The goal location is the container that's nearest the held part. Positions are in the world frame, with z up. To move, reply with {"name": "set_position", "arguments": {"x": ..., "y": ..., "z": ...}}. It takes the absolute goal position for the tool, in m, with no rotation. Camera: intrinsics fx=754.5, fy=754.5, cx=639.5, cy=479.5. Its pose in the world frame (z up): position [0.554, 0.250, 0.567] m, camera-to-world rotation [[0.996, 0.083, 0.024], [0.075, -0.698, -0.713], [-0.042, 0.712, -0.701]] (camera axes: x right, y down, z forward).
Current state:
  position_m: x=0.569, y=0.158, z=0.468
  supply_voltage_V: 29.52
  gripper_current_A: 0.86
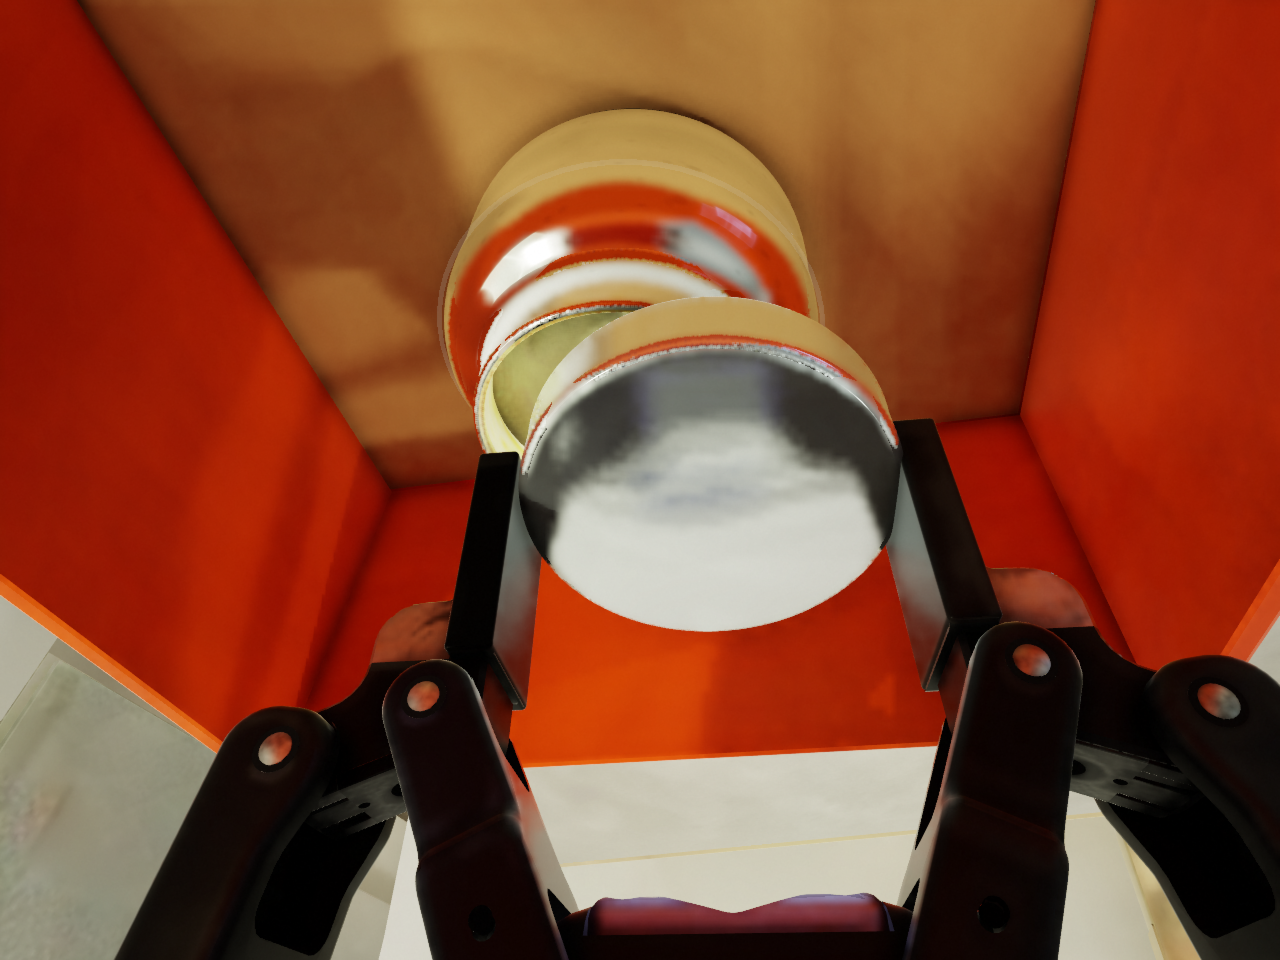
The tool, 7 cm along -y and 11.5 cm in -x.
{"name": "set_position", "arguments": {"x": 0.454, "y": 0.088, "z": 0.468}}

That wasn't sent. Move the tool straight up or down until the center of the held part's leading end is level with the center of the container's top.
{"name": "set_position", "arguments": {"x": 0.569, "y": 0.158, "z": 0.456}}
